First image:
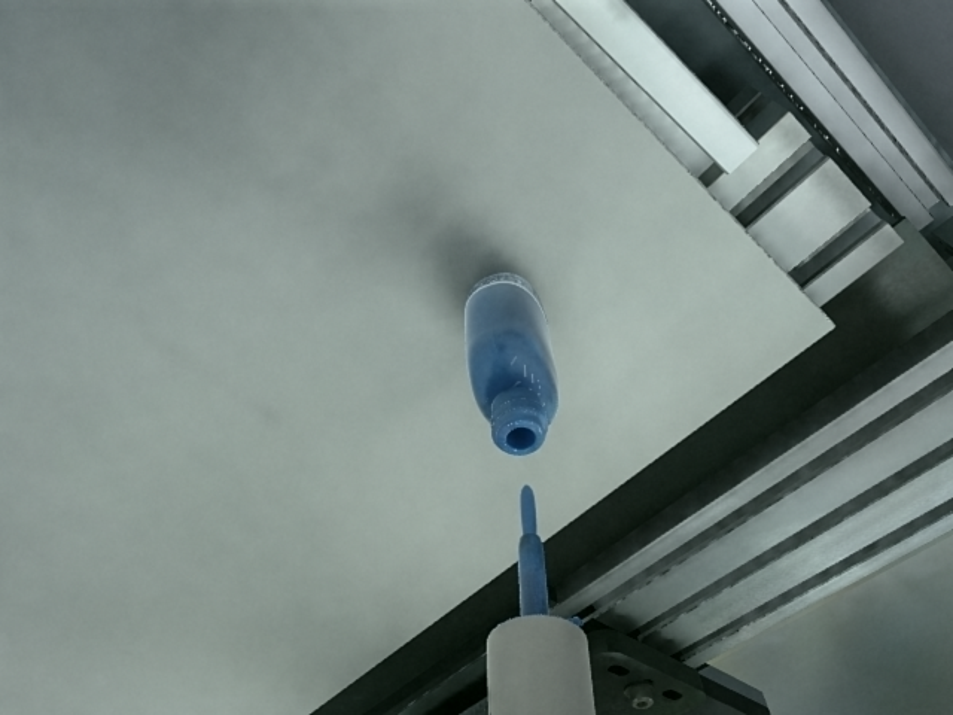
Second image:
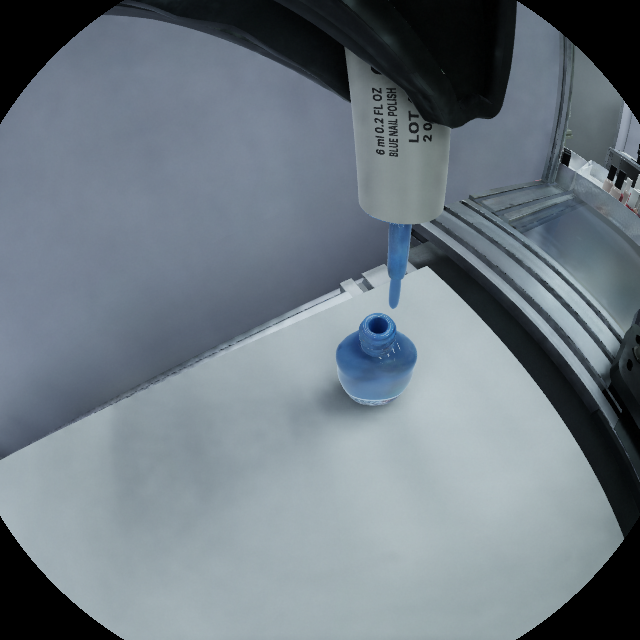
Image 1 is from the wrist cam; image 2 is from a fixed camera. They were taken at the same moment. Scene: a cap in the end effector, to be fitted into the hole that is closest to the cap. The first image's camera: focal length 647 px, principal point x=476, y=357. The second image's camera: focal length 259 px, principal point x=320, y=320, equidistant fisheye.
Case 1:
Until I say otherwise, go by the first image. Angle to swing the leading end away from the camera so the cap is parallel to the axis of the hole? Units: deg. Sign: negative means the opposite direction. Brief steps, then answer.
If it were straight, the cap would be seen about 47° from end-on
It's seen about 48° from end-on
Its tail end leans 48 - 47 = 1° away from the camera, so its leading end points towards the camera
Answer: 1

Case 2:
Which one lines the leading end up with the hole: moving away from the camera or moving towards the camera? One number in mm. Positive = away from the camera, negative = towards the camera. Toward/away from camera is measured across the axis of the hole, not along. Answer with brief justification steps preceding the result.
The first image: leading end at x=526, y=486, hole at x=520, y=438
The second image: leading end at x=393, y=307, hole at x=378, y=325
Let g be the gap along the axis, d the offset away from the first image's camera, and s the offset to the right in the first image
s ≈ 0.0 mm
In the first image it looks 10.0 mm out along the axis: 0.69 g + 0.73 d = 10.0
In the second image it looks 4.2 mm across the axis (right is positive): 0.99 d + 0.14 s = 4.2
Solving: g = 10.0 mm, d = 4.2 mm
Answer: -4.2

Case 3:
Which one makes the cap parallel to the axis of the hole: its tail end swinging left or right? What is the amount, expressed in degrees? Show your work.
Leading end at x=526, y=486
30 mm back along its center line: x=535, y=619
If it were straight, that would be at x=542, y=617
The difference has a component of 7.0 px left
At about 5.83 px/mm, that's 7.0 / 5.83 = 1.2 mm
Its tail end leans asin(1.2 / 30) = 2° that way, so its leading end points right
Answer: 2° right
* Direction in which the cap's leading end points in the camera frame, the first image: [0.01, -0.60, 0.80]
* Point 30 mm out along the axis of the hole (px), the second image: x=379, y=251
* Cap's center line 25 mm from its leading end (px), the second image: x=399, y=237
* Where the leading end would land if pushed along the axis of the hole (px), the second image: x=390, y=327
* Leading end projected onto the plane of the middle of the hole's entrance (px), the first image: x=522, y=452

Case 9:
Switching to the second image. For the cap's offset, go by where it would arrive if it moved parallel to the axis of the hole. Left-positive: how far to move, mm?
4.2 mm

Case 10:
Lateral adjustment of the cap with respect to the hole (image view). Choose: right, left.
Left

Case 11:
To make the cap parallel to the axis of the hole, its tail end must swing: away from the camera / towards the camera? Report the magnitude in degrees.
2° away

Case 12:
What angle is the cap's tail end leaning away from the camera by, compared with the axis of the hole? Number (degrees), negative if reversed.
-2
